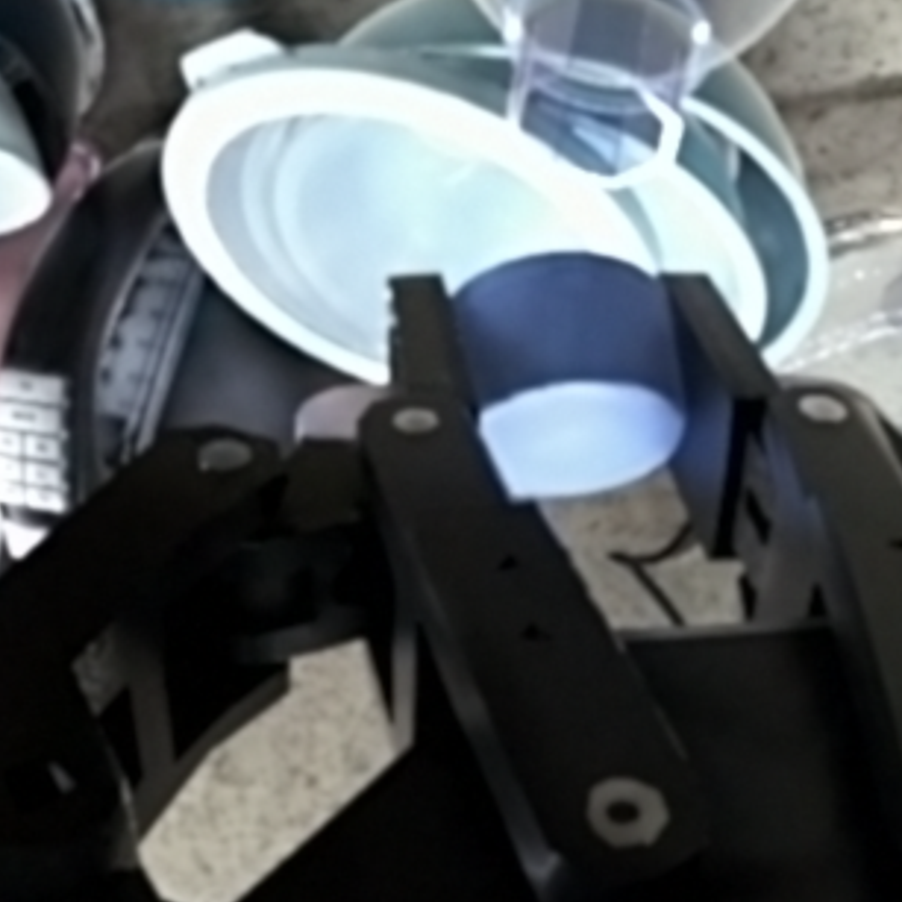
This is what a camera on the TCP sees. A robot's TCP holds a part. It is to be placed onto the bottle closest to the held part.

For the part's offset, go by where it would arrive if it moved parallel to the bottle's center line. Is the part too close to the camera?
No.
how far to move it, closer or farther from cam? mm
closer, 8.1 mm
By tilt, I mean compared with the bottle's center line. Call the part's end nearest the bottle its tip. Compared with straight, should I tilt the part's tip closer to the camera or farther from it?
Closer to the camera.
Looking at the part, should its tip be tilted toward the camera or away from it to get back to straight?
toward
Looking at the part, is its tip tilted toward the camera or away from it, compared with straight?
away
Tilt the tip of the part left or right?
Right
